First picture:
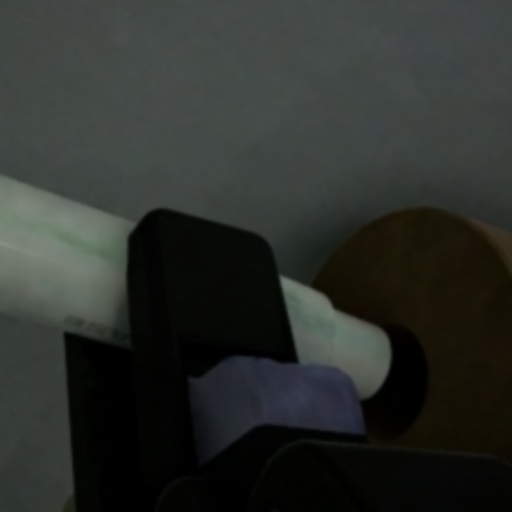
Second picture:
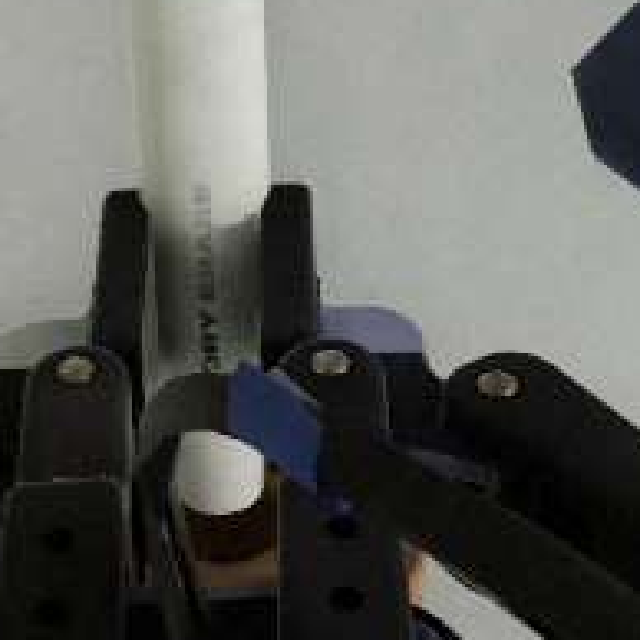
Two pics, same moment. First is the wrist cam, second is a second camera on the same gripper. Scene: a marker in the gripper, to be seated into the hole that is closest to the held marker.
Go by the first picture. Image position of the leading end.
[368, 363]
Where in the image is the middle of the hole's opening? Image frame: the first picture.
[384, 381]
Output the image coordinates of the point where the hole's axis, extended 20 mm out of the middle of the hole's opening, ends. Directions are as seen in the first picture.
[291, 363]
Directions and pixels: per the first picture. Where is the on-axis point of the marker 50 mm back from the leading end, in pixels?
[104, 277]
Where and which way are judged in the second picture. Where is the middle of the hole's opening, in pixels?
[224, 517]
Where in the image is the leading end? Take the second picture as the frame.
[219, 492]
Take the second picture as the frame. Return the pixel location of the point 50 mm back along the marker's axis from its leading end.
[204, 194]
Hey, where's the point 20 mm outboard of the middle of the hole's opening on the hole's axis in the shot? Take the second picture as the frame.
[218, 414]
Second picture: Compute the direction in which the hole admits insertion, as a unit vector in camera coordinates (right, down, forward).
[0.05, 0.82, 0.56]
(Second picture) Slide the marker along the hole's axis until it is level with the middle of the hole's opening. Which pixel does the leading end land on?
[220, 502]
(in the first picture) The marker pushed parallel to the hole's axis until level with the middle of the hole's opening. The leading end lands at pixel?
[377, 365]
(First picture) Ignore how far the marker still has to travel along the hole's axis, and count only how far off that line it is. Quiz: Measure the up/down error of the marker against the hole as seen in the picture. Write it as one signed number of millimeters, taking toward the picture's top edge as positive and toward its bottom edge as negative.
+2.4 mm
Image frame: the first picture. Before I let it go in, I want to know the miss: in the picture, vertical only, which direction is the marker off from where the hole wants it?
Up
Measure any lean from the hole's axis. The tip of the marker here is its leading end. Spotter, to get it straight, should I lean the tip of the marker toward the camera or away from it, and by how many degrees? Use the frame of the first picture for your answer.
Away from the camera, 4°
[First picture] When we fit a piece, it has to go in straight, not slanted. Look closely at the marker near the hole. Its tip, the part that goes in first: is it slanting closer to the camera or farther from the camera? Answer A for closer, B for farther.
A
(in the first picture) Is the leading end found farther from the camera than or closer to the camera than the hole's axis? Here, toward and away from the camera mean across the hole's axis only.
farther
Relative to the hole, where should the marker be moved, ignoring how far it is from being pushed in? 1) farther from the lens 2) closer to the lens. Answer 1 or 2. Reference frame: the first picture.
2
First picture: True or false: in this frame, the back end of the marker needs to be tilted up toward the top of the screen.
False
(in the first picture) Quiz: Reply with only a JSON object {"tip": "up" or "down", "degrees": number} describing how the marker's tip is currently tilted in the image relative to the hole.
{"tip": "down", "degrees": 5}
